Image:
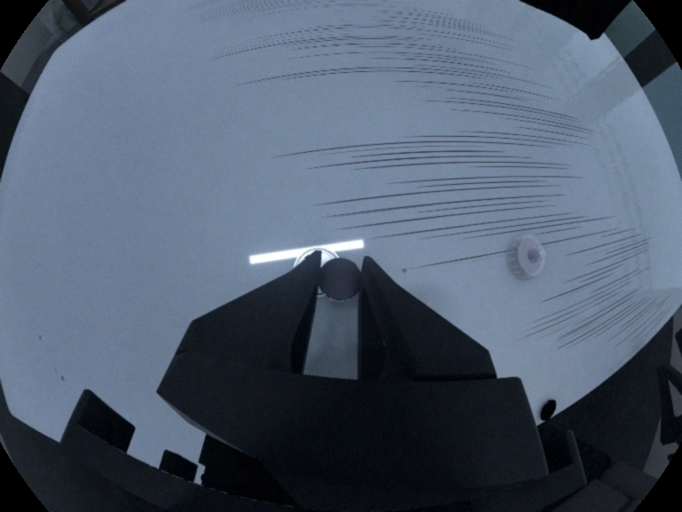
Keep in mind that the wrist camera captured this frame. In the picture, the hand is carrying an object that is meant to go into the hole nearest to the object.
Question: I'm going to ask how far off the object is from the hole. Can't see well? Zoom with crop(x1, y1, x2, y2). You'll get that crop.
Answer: crop(280, 200, 410, 330)
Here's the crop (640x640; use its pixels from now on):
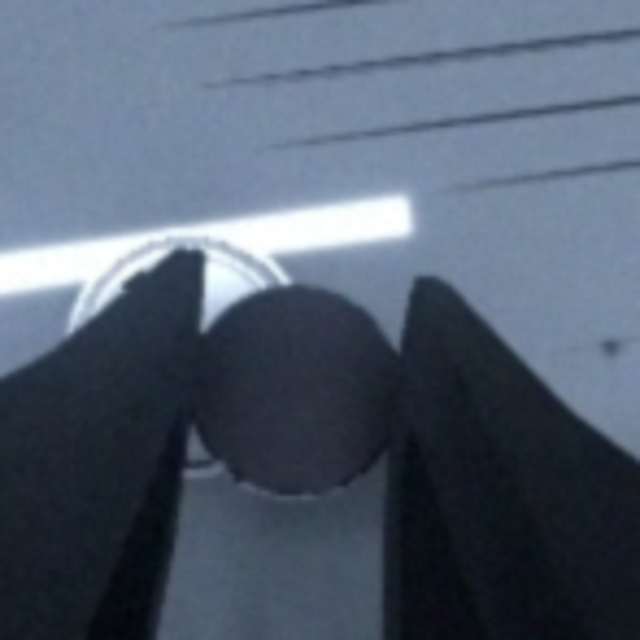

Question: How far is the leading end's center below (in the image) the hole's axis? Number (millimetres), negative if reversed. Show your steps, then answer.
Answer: Leading end at (294, 394), hole at (185, 348)
Gap along the axis ≈ 26.0 mm
Pushed straight in, it lands at (287, 402)
Its miss has a component of 53.7 px toward the bottom of the picture
Scale that way ≈ 8.82 px/mm
Offset = 53.7 / 8.82 = 6.1 mm
Final answer: 6.1

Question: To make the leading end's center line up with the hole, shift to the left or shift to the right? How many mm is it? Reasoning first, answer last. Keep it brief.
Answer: Leading end at (294, 394), hole at (185, 348)
Gap along the axis ≈ 26.0 mm
Pushed straight in, it lands at (287, 402)
Its miss has a component of 101.9 px to the right
Scale that way ≈ 8.77 px/mm
Offset = 101.9 / 8.77 = 11.6 mm
Final answer: 11.6 mm left

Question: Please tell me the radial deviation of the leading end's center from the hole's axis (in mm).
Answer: 13.1
